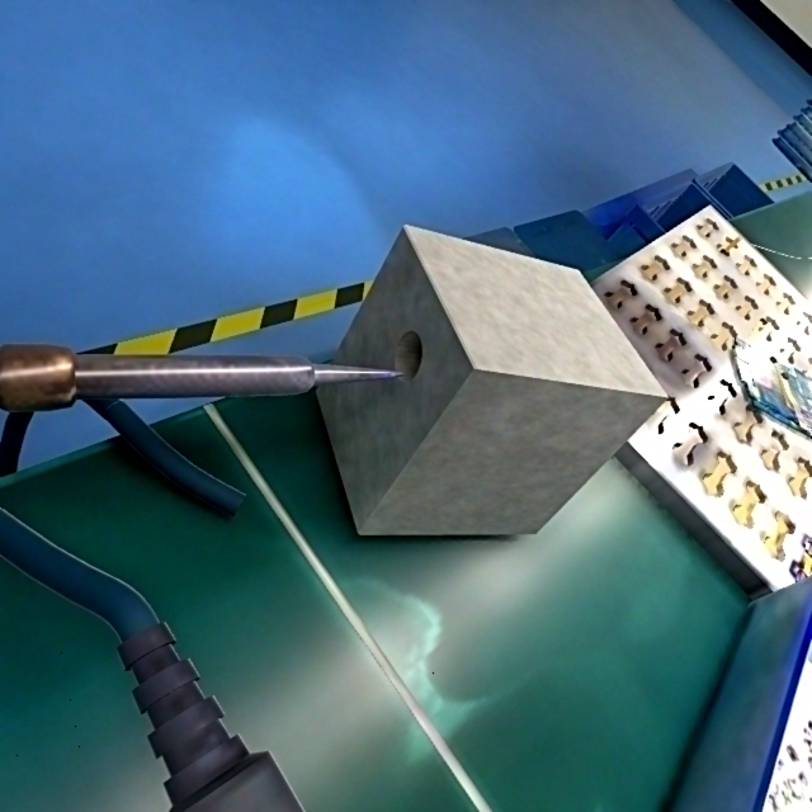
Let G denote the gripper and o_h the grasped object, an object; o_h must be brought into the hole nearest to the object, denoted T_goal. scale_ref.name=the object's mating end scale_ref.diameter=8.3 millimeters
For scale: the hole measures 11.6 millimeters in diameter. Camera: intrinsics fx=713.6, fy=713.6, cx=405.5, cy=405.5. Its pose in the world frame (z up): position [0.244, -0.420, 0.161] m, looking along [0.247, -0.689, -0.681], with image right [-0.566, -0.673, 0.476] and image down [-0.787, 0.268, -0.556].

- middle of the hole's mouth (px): (408, 356)
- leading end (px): (404, 374)
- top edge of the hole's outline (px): (411, 330)
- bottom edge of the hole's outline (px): (404, 382)
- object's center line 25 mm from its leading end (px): (292, 375)
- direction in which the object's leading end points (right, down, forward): [0.93, -0.03, 0.38]
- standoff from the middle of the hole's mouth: 1.9 mm
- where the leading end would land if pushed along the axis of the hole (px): (411, 375)
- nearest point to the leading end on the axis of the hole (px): (400, 355)
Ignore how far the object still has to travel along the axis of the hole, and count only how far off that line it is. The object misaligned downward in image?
Yes
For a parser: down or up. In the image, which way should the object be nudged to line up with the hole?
up
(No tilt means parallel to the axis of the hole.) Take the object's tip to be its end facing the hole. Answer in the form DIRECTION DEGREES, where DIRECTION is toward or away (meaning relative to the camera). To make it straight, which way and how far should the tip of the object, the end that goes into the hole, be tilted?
away 8
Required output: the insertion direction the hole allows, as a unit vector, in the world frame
[-0.42, -0.91, 0.00]
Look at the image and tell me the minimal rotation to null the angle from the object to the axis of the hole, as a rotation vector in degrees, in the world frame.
[10, -5, 0]
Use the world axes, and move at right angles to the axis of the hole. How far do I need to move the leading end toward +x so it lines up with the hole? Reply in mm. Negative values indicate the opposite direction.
4.3
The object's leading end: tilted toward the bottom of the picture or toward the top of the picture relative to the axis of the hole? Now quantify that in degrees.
8° up
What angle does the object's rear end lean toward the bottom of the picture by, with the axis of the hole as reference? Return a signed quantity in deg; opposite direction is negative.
8
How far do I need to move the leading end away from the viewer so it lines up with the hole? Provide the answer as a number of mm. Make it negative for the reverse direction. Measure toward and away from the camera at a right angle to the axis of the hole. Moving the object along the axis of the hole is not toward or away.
2.5
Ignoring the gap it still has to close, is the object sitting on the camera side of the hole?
Yes
